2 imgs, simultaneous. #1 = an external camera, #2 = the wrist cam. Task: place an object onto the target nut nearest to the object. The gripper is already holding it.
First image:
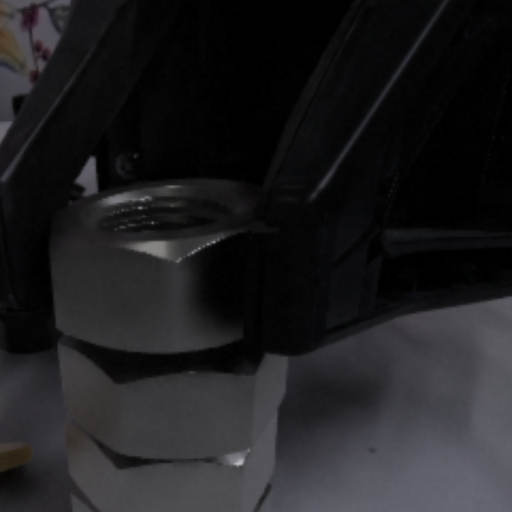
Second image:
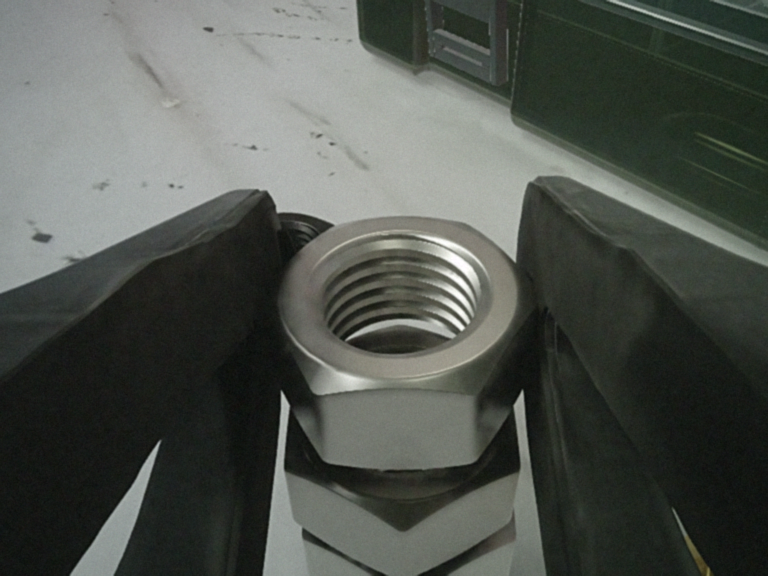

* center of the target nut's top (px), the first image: [168, 323]
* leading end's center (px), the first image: [160, 307]
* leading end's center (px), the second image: [401, 375]
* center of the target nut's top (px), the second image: [399, 404]
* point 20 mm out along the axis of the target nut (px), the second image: [397, 255]
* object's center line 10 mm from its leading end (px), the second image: [398, 304]
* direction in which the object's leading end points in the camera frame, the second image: [0.04, 0.74, 0.67]
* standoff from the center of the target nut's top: 0.0027 m
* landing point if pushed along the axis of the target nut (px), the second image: [401, 392]
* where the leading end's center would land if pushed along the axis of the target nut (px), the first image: [161, 328]

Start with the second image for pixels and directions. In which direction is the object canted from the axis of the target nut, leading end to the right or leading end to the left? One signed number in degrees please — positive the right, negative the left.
+1.2

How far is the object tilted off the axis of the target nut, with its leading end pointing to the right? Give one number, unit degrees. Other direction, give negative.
+1.2

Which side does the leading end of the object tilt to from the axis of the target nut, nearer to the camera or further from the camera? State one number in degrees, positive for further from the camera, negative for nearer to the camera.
-0.1

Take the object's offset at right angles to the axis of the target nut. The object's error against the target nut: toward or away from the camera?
Away

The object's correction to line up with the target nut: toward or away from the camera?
Toward
